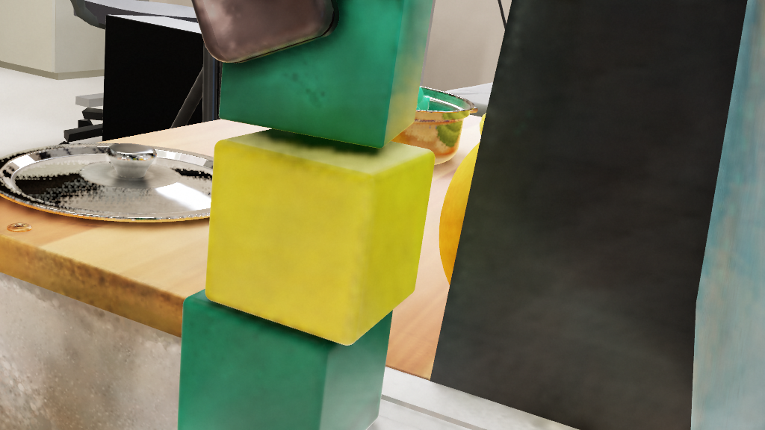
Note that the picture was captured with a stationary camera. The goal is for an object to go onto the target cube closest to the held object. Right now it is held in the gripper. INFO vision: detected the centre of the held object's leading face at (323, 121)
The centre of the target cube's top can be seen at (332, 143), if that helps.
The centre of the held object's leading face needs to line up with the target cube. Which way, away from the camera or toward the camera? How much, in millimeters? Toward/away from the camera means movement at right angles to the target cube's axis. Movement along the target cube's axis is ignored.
10.1 mm toward

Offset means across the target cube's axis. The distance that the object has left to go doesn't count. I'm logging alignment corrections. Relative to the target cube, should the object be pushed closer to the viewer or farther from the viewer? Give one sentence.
It should be pushed closer to the viewer.

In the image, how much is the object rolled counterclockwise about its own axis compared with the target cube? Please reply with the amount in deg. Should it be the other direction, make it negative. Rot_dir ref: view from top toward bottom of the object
+11

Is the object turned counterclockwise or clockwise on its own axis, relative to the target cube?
counterclockwise

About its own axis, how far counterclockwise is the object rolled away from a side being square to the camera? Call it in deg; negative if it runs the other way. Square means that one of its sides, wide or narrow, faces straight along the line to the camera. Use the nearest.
-16

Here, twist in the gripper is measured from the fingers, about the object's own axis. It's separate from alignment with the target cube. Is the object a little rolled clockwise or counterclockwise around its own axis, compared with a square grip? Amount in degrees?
7° counterclockwise
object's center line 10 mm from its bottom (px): (329, 67)
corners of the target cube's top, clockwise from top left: (211, 136), (300, 118), (439, 150), (373, 177)
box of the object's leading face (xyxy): [217, 99, 414, 149]
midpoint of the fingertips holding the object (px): (314, 47)
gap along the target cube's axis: 1.7 mm
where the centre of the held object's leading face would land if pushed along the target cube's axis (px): (322, 130)
